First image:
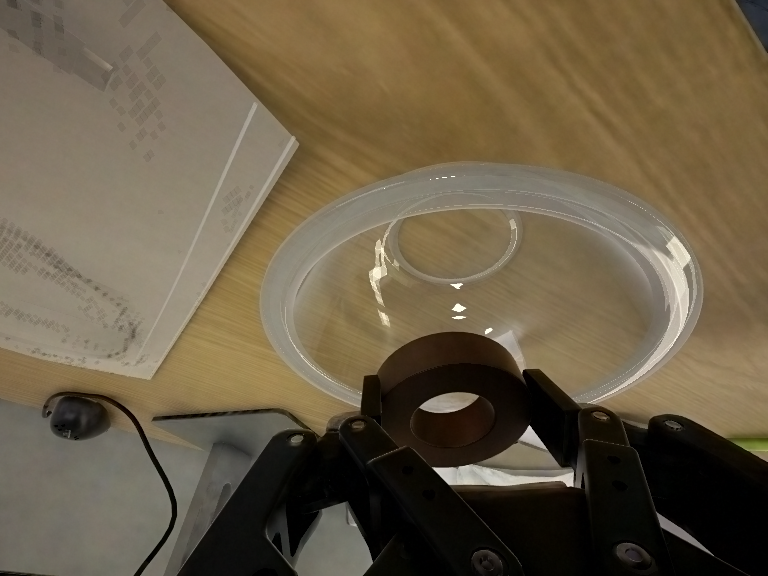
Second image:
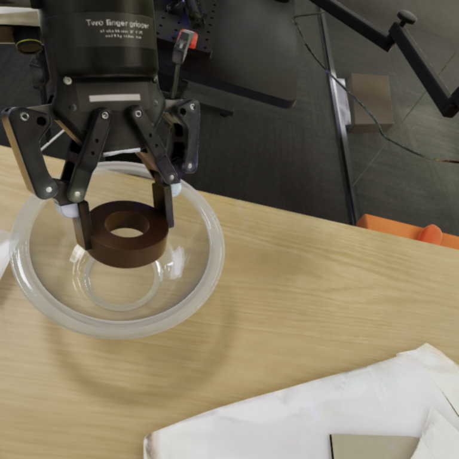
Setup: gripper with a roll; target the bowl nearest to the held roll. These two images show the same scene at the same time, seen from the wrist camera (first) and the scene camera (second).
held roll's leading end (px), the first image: (445, 386)
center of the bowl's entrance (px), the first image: (459, 351)
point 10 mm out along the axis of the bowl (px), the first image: (460, 371)
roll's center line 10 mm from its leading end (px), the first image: (449, 404)
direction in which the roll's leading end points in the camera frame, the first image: [-0.03, -0.54, 0.84]
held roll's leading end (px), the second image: (126, 241)
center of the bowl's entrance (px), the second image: (125, 235)
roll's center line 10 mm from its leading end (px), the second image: (127, 231)
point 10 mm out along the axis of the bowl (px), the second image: (126, 229)
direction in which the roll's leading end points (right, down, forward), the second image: [-0.20, 0.79, 0.59]
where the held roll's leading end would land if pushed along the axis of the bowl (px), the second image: (125, 248)
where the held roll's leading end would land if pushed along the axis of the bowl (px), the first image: (444, 364)
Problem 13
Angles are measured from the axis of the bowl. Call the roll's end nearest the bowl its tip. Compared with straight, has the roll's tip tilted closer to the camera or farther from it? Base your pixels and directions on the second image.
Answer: Closer to the camera.
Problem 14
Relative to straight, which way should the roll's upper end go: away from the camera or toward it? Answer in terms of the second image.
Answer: Its upper end should go toward the camera.
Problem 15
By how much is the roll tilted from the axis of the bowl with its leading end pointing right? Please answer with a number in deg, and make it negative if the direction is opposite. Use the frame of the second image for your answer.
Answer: 1
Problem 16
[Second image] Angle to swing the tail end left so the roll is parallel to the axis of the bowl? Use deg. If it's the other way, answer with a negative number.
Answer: -1
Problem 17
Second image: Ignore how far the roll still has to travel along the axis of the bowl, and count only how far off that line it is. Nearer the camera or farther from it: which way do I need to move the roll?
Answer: Farther from it.
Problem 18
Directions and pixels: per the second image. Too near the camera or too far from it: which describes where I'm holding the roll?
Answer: Too near the camera.
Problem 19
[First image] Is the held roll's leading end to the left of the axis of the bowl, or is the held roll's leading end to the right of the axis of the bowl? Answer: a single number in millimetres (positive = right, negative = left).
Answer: -6.7
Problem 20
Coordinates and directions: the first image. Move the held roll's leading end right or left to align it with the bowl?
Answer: right
